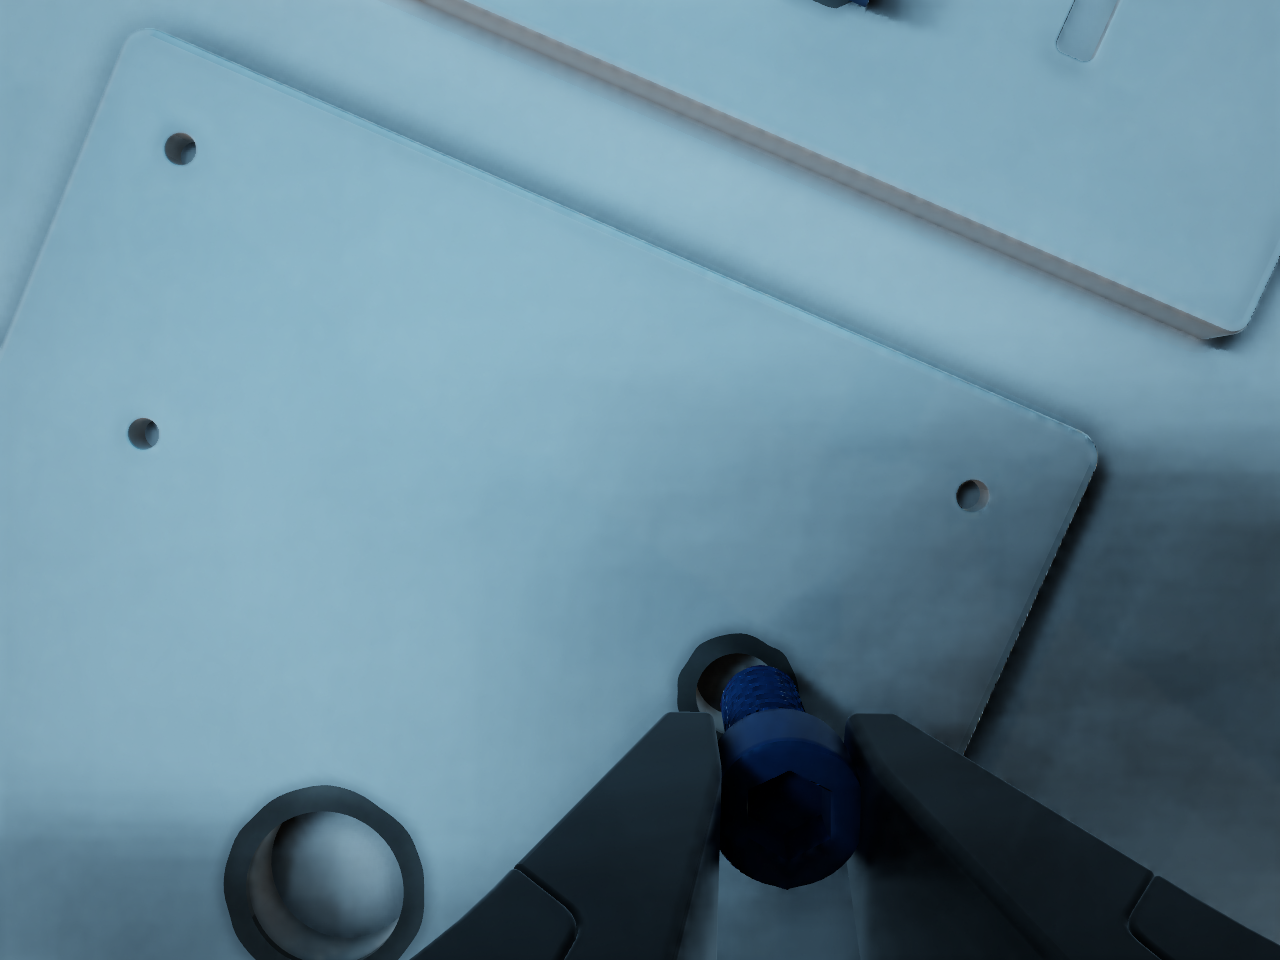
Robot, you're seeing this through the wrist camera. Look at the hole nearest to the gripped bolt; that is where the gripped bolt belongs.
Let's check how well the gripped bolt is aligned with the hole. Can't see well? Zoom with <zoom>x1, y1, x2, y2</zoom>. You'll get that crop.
<zoom>600, 580, 860, 840</zoom>
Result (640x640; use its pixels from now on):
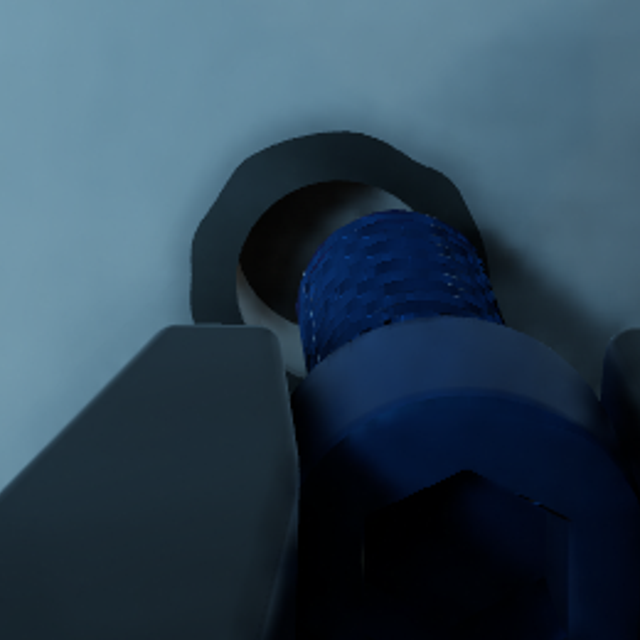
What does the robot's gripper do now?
Swing the gripped bolt's rear end 6 degrees toward the top of the picture, pivoting on its leading end. Shift the gripped bolt 2.0 mm to the left and 0.6 mm toward the bottom of the picture. Then guide it straight in.
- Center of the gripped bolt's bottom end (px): (393, 300)
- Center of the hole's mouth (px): (339, 282)
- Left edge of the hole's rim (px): (235, 281)
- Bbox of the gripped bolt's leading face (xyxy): [296, 206, 490, 393]
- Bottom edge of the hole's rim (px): (339, 386)
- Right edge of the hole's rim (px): (444, 283)
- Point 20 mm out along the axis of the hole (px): (357, 403)
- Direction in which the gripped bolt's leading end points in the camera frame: [0.01, -0.14, 0.99]
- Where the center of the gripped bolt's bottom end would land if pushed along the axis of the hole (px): (386, 269)
